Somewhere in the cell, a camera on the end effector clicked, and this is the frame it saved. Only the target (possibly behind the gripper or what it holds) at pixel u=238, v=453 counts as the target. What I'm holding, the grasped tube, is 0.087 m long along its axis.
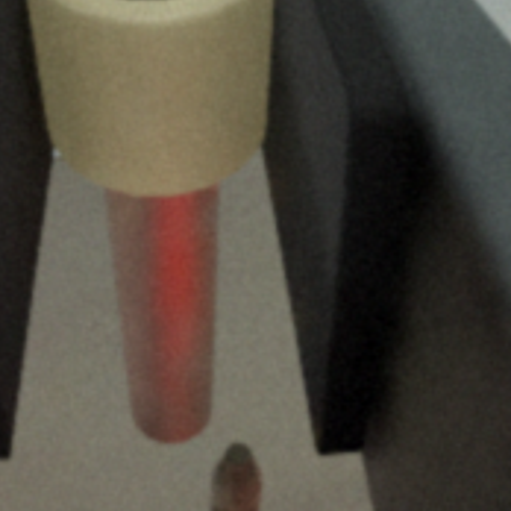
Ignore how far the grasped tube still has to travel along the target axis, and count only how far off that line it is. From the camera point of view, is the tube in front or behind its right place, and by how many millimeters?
Behind, 2.5 mm
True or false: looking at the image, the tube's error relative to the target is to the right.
False
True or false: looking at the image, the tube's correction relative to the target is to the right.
True
